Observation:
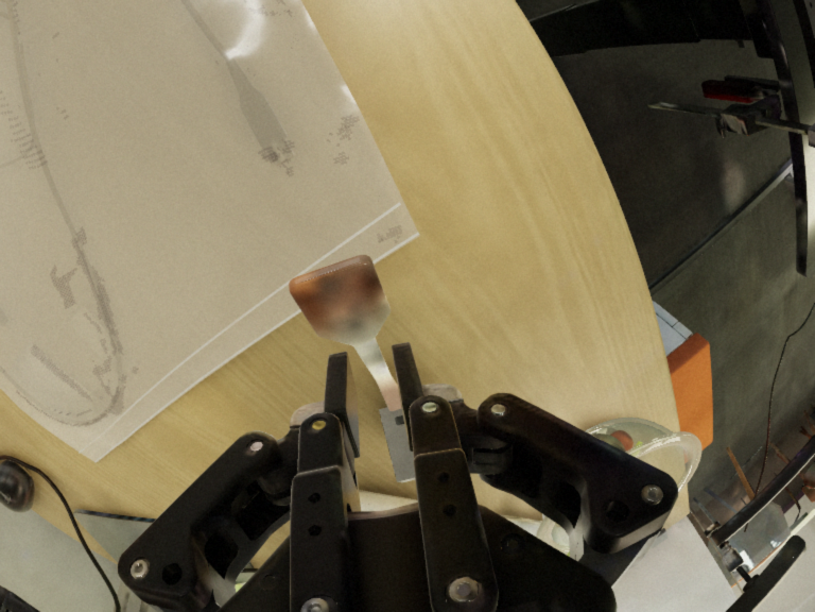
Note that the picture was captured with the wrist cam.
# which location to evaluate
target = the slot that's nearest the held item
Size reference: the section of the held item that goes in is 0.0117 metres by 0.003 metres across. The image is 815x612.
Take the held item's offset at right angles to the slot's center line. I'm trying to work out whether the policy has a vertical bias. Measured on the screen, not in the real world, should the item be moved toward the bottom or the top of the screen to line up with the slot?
Bottom

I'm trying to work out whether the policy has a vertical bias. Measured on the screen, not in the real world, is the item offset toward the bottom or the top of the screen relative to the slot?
Top

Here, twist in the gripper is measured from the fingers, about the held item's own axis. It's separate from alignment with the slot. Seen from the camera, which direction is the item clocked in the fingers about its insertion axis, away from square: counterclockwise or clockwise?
counterclockwise

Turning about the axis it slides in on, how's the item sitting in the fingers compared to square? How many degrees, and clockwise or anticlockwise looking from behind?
8 degrees anticlockwise

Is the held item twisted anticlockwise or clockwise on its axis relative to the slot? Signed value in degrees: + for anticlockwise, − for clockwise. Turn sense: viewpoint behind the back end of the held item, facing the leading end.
4

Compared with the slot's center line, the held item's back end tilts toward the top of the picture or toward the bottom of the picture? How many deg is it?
Up, 1°

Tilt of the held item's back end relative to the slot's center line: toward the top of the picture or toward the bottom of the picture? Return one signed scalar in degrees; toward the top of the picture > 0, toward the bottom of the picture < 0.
1

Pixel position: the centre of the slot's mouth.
(406, 418)

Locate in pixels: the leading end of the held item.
(399, 406)

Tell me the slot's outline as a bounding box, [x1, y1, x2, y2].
[394, 411, 418, 425]

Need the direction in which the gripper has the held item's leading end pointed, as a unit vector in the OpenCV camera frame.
[0.10, 0.45, 0.89]

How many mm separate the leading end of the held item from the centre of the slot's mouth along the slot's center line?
Hard to tell from nearly end-on: probably 17 to 44 mm. A side view would settle it.

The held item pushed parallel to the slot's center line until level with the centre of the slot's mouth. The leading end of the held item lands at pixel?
(405, 415)

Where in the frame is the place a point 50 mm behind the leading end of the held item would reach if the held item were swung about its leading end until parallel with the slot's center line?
(385, 385)

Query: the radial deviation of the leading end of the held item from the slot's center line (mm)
2.0 mm
